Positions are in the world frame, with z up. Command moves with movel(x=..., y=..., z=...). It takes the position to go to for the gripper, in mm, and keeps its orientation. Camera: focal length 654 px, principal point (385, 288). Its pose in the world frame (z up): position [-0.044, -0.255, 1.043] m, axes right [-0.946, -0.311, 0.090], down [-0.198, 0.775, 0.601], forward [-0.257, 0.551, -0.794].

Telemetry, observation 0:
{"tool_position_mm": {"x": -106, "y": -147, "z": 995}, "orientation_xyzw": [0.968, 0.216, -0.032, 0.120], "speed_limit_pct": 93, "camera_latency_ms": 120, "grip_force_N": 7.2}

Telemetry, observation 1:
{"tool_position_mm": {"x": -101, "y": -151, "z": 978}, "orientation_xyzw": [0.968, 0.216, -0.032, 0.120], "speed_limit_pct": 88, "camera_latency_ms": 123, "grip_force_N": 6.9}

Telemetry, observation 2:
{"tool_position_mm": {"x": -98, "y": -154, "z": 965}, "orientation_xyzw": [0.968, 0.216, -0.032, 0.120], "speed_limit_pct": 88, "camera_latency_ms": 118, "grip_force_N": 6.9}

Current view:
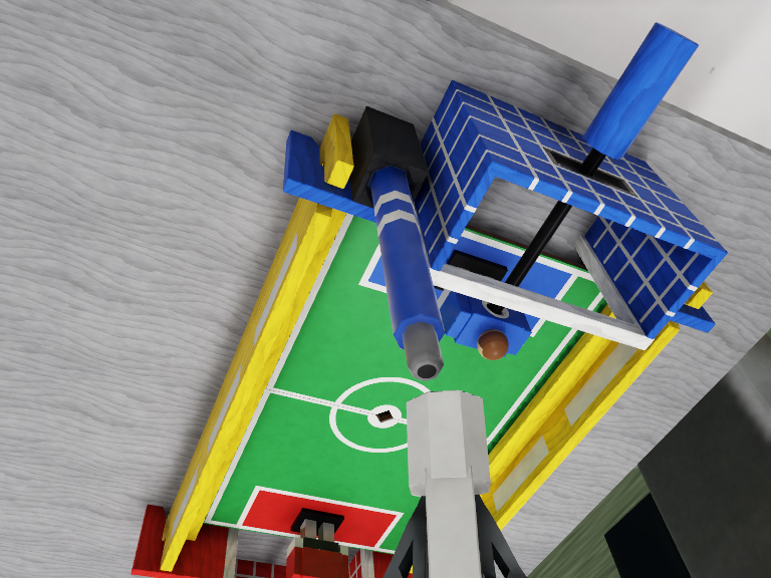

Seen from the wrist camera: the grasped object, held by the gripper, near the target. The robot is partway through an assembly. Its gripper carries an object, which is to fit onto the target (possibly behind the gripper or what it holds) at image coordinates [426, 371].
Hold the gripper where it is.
movel(x=-98, y=-154, z=965)
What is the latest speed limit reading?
88%
